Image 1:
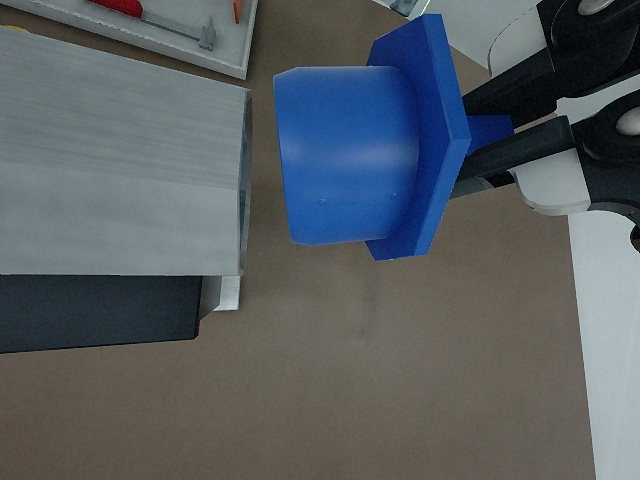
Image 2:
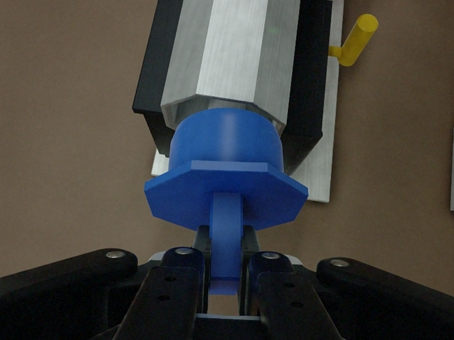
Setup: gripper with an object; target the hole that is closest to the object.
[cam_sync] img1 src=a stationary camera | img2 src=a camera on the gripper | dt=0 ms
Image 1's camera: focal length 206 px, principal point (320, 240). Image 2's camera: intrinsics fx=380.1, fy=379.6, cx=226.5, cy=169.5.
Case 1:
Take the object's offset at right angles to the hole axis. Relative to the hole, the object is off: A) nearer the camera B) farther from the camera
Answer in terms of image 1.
A

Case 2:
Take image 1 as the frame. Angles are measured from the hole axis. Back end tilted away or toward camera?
toward

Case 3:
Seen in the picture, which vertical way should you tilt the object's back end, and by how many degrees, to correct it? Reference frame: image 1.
Down, 11.5°

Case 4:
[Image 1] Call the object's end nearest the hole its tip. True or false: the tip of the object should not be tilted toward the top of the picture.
False

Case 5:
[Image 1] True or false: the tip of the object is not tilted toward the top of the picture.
True

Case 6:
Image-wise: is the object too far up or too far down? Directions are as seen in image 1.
Too far up
